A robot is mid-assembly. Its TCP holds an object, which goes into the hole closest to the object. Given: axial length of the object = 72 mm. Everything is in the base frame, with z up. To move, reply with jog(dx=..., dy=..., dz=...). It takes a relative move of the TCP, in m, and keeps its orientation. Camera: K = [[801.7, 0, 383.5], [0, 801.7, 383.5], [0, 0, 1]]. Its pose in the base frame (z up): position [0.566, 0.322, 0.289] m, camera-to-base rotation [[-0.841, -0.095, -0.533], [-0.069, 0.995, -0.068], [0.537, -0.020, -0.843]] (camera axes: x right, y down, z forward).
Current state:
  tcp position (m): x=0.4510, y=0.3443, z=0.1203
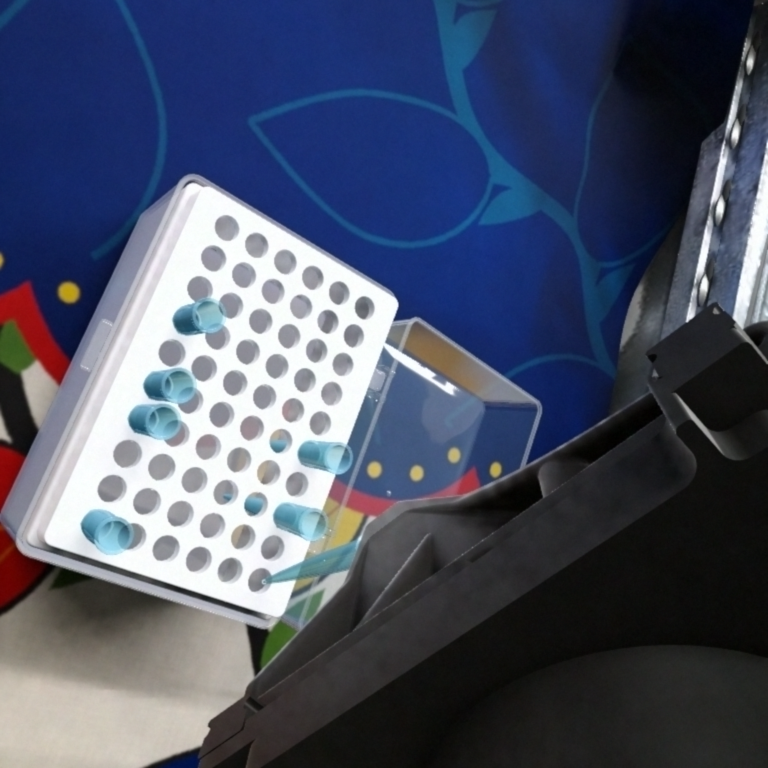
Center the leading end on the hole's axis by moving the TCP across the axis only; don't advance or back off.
jog(dx=0.0001, dy=0.0004, dz=0.0000)
